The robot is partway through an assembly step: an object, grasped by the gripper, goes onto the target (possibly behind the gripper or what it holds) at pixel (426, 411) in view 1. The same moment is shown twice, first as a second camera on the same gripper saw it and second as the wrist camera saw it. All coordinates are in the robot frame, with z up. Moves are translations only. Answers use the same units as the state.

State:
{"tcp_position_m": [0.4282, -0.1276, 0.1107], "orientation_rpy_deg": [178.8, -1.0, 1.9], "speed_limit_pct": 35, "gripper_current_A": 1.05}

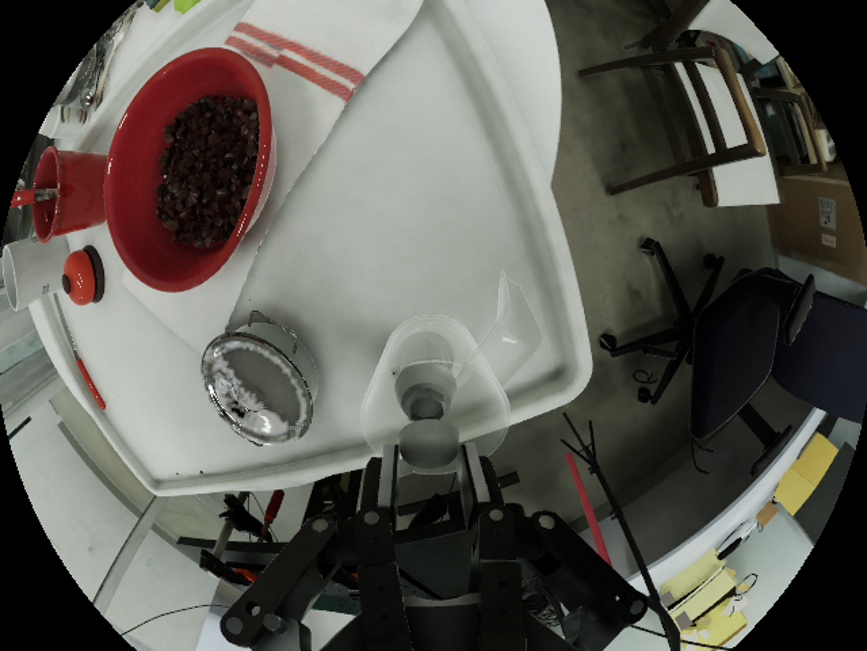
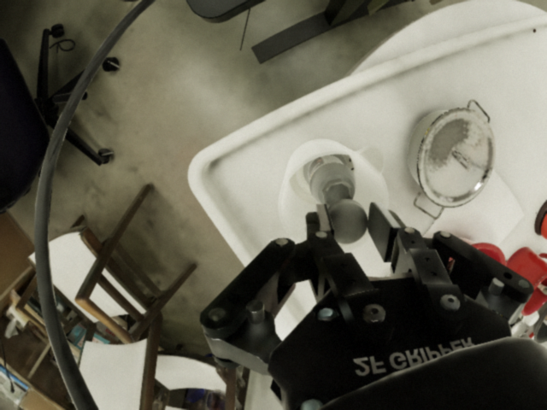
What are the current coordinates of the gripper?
[0.4282, -0.1276, 0.1107]
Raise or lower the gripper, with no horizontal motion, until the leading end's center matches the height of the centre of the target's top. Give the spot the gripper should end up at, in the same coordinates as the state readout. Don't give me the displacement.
[0.4282, -0.1276, 0.0816]
